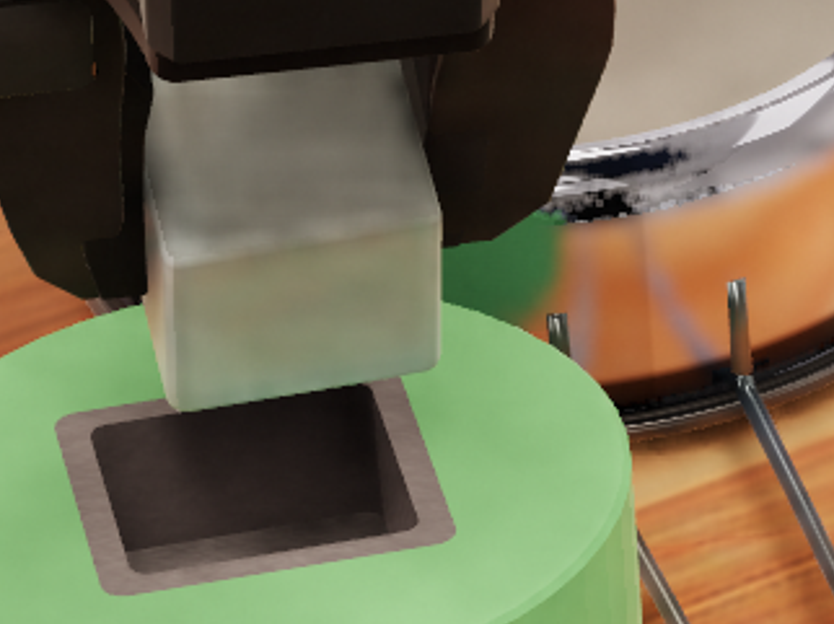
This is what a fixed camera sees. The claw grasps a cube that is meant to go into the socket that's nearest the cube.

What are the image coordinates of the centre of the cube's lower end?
(279, 290)

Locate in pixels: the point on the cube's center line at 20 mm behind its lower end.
(278, 153)

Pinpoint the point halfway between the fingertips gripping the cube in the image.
(264, 188)

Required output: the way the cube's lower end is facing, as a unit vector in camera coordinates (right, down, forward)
[-0.04, 0.60, 0.80]

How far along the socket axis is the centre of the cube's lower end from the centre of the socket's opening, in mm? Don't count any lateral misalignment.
17 mm

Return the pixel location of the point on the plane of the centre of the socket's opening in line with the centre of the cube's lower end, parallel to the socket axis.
(294, 449)

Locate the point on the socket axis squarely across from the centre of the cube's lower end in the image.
(236, 318)

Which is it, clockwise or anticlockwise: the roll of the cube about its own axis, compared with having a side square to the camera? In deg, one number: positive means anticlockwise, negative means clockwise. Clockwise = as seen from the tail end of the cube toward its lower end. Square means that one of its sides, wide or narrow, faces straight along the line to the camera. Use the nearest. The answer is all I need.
11

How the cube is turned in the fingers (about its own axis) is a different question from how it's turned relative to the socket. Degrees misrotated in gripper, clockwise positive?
-4°

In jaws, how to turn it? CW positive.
+4°

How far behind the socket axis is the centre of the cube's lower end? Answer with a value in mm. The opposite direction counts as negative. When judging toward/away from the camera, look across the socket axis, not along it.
4

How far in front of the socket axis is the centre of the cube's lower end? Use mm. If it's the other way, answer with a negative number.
-4

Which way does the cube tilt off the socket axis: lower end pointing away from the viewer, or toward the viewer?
Away

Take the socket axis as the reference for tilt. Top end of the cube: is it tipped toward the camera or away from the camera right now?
toward

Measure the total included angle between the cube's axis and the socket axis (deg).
23°
